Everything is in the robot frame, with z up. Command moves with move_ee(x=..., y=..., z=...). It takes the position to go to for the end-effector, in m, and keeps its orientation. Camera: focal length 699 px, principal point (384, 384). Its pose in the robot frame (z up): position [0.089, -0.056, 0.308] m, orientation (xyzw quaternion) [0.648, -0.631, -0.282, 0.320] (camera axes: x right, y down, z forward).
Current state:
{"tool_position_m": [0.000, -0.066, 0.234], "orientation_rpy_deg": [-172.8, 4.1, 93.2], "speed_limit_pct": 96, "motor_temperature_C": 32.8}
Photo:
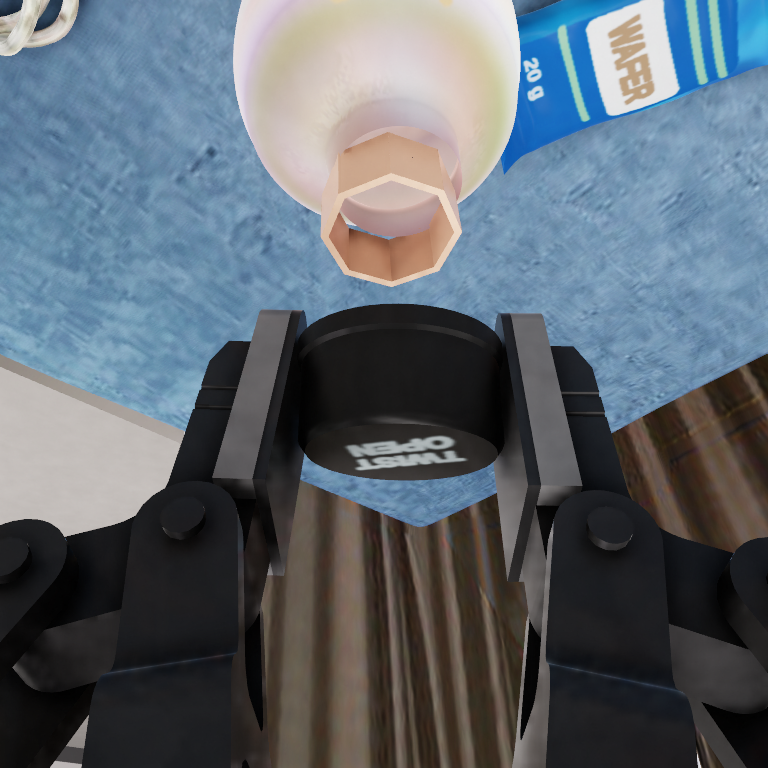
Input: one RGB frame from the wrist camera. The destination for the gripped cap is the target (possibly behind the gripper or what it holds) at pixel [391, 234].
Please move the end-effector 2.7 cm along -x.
move_ee(x=-0.027, y=-0.066, z=0.234)
